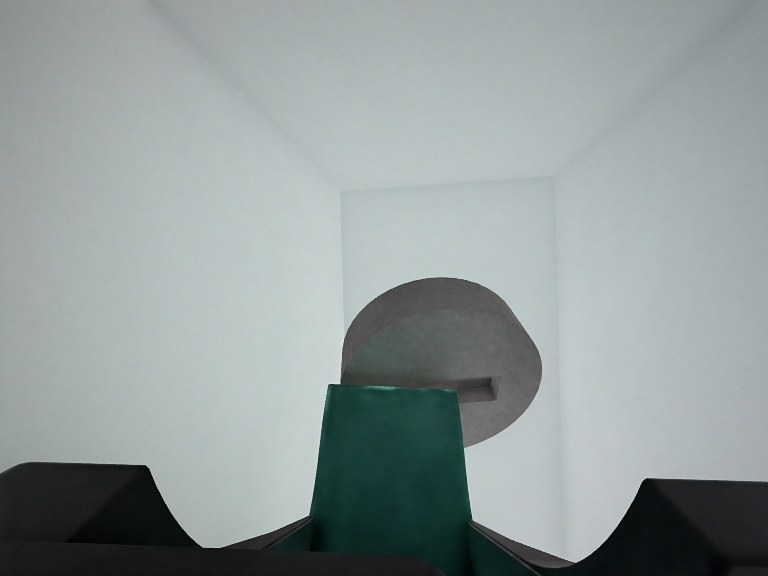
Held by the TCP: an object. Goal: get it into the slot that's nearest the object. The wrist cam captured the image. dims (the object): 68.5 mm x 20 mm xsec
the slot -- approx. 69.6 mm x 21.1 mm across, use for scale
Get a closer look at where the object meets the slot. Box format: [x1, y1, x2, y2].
[130, 126, 580, 576]
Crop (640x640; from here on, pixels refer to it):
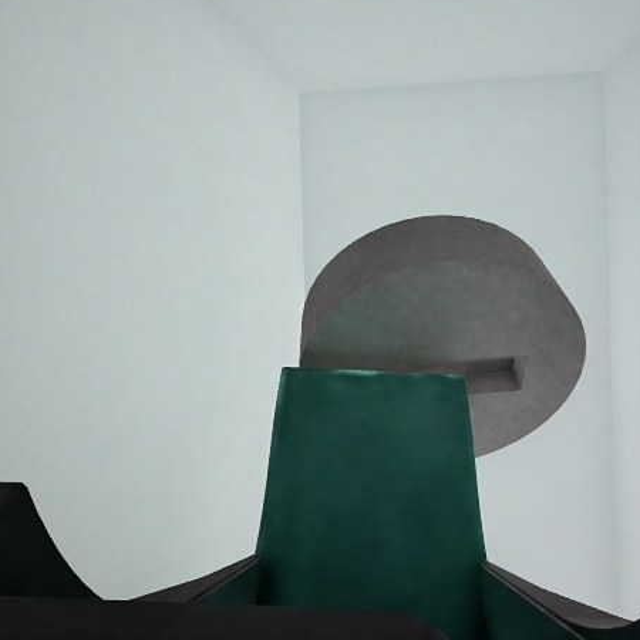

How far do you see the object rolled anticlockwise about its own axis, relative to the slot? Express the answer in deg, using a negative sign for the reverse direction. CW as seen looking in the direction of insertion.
-4

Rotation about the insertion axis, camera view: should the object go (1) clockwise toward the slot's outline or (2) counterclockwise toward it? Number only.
2

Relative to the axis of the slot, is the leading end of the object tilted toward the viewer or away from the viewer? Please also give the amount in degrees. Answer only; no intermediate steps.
Toward, 6°

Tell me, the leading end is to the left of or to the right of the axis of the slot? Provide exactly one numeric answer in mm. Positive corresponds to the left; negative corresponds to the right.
+28.4

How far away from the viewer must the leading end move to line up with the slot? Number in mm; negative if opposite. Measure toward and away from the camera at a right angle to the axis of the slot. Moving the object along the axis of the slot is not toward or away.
+15.4

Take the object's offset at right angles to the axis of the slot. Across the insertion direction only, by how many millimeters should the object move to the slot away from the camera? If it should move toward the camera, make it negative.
+15.4 mm
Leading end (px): [372, 385]
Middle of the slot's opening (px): [442, 379]
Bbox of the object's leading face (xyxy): [281, 365, 464, 403]
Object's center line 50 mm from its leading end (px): [369, 528]
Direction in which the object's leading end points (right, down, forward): [0.03, -0.61, 0.79]
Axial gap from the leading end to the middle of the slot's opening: 9.6 mm
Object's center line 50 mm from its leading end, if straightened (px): [386, 518]
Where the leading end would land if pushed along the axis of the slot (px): [370, 366]
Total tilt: 9°
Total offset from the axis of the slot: 32.3 mm
